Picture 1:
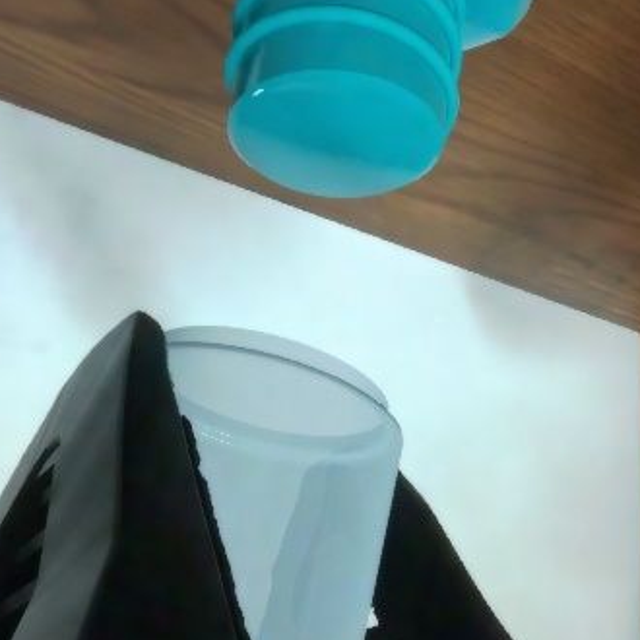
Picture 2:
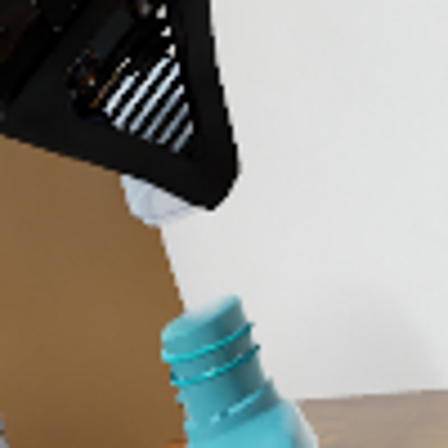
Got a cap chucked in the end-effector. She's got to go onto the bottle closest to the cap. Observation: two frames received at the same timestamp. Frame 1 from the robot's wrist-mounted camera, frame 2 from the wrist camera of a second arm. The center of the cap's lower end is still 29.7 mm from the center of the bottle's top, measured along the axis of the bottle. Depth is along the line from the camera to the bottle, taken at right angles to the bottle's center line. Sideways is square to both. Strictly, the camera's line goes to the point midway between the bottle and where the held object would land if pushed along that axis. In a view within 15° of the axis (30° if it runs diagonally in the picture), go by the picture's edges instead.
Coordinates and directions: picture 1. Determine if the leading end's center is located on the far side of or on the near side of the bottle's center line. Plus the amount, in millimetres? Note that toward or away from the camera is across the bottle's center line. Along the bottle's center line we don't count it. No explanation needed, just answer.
5 mm to the far side
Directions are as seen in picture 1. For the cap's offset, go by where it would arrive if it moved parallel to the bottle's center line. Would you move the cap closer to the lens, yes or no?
Yes
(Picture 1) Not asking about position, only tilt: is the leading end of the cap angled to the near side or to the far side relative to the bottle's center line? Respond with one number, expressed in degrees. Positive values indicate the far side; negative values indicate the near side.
12
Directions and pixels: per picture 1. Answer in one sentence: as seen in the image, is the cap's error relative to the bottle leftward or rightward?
Its error is leftward.
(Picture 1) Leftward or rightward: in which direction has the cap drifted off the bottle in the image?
Leftward
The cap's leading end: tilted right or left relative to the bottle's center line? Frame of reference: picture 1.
right
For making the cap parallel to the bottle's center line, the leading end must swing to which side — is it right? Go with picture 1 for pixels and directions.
no
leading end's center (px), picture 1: (265,389)
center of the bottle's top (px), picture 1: (332,150)
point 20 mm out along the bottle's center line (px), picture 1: (314,306)
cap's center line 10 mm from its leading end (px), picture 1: (244,467)
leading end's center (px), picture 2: (187,194)
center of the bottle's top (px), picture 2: (199,313)
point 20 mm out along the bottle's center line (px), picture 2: (177,240)
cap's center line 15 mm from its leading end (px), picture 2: (173,141)
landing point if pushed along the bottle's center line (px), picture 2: (218,302)
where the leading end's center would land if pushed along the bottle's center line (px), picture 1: (294,166)
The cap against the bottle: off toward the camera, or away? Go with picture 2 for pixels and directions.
away
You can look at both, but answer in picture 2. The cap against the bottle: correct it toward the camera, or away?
toward the camera
